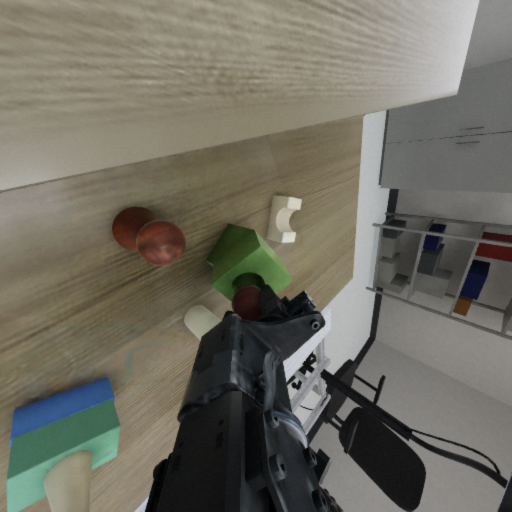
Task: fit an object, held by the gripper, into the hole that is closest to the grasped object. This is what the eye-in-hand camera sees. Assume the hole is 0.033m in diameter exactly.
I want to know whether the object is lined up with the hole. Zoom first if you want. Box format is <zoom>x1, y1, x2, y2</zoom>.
<zoom>200, 250, 300, 350</zoom>
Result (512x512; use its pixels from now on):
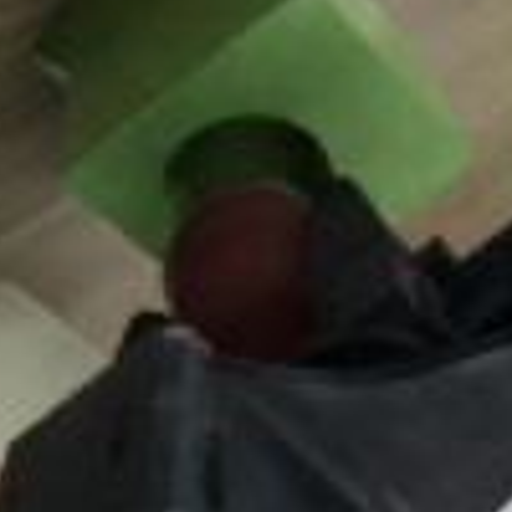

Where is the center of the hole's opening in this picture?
[247, 188]

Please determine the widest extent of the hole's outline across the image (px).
175 px

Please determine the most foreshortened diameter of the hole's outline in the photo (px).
142 px

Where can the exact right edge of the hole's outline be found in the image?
[333, 174]

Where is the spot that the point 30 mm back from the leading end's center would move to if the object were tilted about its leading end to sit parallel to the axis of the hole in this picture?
[255, 342]

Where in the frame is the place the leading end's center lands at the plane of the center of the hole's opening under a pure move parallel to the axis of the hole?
[235, 203]

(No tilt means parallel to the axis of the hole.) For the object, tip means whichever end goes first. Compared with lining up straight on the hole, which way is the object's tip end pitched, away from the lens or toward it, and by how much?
Toward the lens, 6°

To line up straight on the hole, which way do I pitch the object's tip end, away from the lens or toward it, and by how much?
Away from the lens, 6°

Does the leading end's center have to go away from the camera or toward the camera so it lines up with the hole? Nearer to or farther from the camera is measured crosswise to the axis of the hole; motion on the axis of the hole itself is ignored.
Toward

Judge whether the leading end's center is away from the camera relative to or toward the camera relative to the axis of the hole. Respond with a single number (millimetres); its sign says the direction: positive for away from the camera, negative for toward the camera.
3.0

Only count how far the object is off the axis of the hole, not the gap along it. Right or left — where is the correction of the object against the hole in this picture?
Right

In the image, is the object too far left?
Yes
